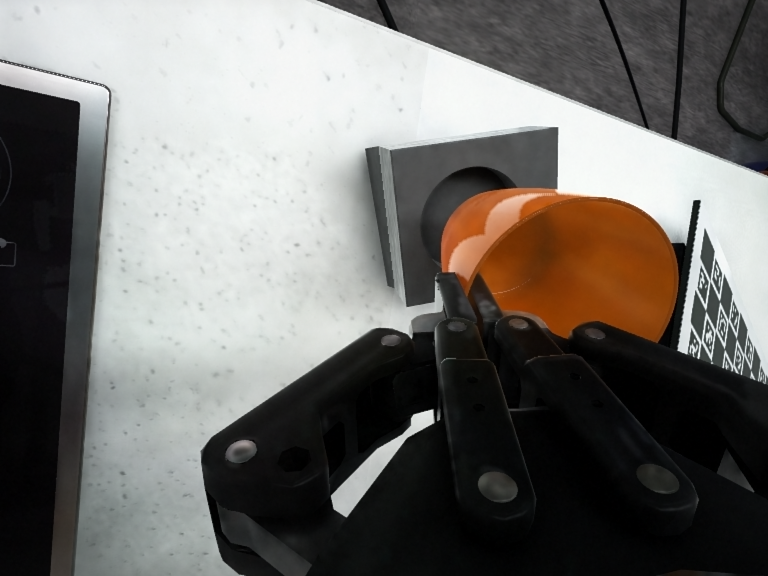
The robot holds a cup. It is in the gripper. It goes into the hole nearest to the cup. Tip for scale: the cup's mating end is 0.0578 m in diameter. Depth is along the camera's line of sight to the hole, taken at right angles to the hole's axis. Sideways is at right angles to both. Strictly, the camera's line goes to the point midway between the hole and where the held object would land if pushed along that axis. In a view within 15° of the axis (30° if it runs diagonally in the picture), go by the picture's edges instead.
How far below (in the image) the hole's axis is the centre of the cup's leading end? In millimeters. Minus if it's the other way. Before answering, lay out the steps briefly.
Leading end at (489, 240), hole at (473, 222)
Gap along the axis ≈ 26.6 mm
Pushed straight in, it lands at (470, 228)
Its miss has a component of 6.7 px toward the bottom of the picture
Scale that way ≈ 1.9 px/mm
Offset = 6.7 / 1.9 = 3.5 mm
So: 3.5
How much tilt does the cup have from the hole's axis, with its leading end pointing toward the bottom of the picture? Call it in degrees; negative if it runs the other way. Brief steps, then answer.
Leading end at (489, 240)
50 mm back along its center line: (533, 279)
If it were straight, that would be at (539, 271)
The difference has a component of 9.8 px toward the bottom of the picture
At about 2.59 px/mm, that's 9.8 / 2.59 = 3.8 mm
Its back end leans asin(3.8 / 50) = 4° that way, so its leading end points toward the top of the picture
So: -4
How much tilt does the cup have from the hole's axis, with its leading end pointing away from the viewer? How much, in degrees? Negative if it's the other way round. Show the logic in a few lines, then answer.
Leading end at (489, 240)
50 mm back along its center line: (533, 279)
If it were straight, that would be at (539, 271)
The difference has a component of 0.1 px toward the viewer
At about 2.19 px/mm, that's 0.1 / 2.19 = 0.0 mm
Its back end leans asin(0.0 / 50) = 0° that way
So: 0
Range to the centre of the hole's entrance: 26.6 cm
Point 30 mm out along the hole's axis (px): (496, 235)
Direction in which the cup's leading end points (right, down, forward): [-0.15, -0.39, 0.91]
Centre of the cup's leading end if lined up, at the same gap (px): (493, 234)
